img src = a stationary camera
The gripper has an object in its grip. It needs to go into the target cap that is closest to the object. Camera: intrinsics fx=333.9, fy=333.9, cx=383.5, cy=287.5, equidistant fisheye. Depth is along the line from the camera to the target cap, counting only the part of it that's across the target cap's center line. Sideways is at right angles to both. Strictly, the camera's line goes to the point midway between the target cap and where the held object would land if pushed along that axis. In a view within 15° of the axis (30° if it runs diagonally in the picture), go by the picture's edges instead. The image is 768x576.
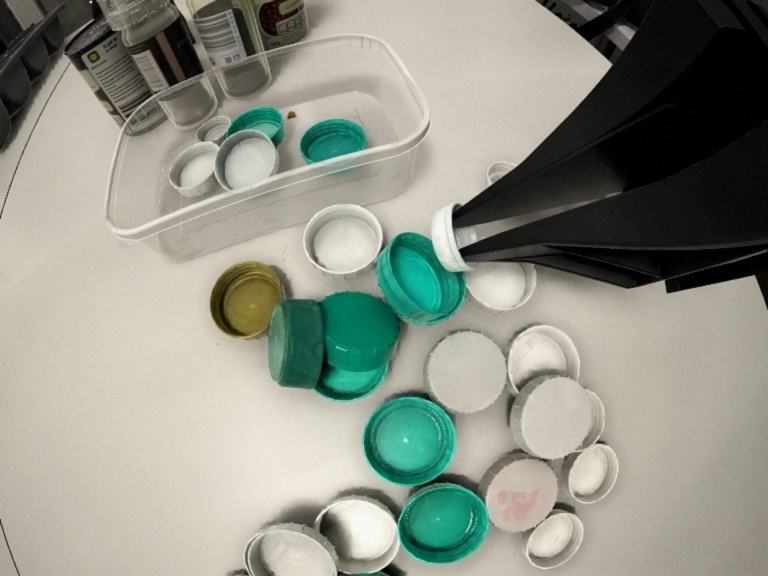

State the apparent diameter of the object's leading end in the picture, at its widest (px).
64
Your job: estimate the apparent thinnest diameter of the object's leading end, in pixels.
25
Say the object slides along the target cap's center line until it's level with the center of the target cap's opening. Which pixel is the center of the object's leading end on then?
(419, 259)
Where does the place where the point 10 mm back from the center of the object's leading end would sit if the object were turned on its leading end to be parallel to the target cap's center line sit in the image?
(461, 228)
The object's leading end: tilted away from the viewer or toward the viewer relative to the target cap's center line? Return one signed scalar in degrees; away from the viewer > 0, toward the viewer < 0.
-7
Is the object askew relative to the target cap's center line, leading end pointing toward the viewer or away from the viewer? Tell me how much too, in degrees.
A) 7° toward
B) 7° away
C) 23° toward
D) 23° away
A
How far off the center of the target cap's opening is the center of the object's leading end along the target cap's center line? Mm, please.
16 mm
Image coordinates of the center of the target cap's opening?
(426, 271)
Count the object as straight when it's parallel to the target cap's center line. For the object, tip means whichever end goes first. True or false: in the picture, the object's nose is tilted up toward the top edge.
True
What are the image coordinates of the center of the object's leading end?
(444, 241)
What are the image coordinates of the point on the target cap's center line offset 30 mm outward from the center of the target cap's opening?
(477, 237)
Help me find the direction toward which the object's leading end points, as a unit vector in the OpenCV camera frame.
[-0.80, 0.16, 0.57]
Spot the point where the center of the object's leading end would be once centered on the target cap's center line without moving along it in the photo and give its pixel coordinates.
(452, 254)
